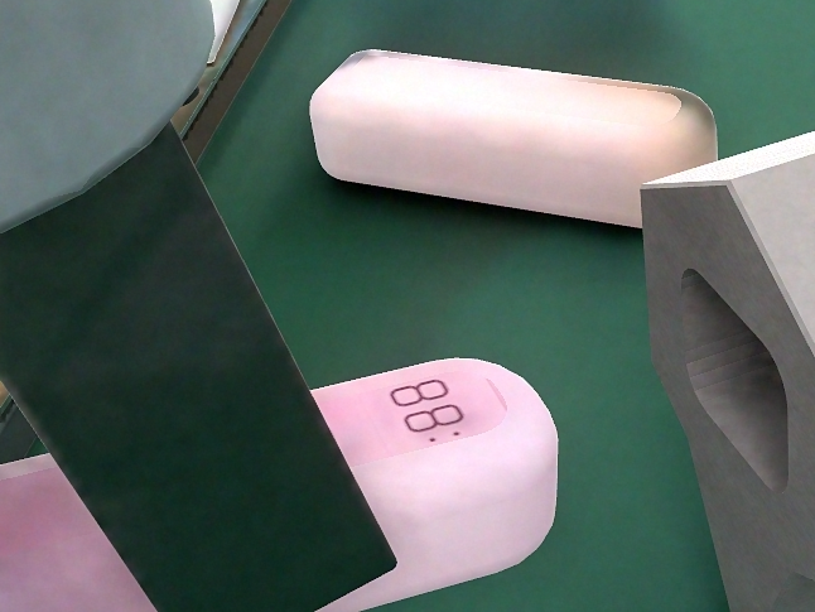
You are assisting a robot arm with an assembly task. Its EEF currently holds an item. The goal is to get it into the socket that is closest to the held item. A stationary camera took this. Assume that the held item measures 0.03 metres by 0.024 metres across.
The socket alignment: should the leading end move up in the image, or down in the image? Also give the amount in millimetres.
0.1 mm up
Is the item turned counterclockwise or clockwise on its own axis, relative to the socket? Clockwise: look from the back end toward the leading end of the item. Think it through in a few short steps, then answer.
Across its leading end, its midline runs from (545, 491) to (547, 394)
Matched to the socket, that would run from (546, 492) to (546, 393)
So it's rolled about 2° clockwise
So: clockwise
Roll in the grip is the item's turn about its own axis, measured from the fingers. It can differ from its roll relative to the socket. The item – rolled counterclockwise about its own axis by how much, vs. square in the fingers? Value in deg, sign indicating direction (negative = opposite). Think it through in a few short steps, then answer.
Across its leading end, its midline runs from (545, 491) to (547, 394)
Square in the fingers, that would run from (546, 493) to (546, 392)
So it's rolled about 2° clockwise
So: -2
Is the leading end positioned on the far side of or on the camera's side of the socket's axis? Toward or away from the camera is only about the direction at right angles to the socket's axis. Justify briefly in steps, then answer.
Leading end at (546, 443), socket at (732, 379)
Gap along the axis ≈ 25.1 mm
Pushed straight in, it lands at (695, 392)
Its miss has a component of 39.7 px away from the camera
Scale that way ≈ 2.28 px/mm
Offset = 39.7 / 2.28 = 17.4 mm
So: far side
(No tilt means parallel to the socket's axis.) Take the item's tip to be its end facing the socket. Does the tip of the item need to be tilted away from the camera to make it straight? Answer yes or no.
no
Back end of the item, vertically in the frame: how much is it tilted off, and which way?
4°, up
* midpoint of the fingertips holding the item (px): (256, 517)
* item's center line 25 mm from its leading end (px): (389, 484)
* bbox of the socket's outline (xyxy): [681, 270, 788, 492]
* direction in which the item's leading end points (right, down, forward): [0.93, -0.21, 0.30]
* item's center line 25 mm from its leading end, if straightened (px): (391, 497)
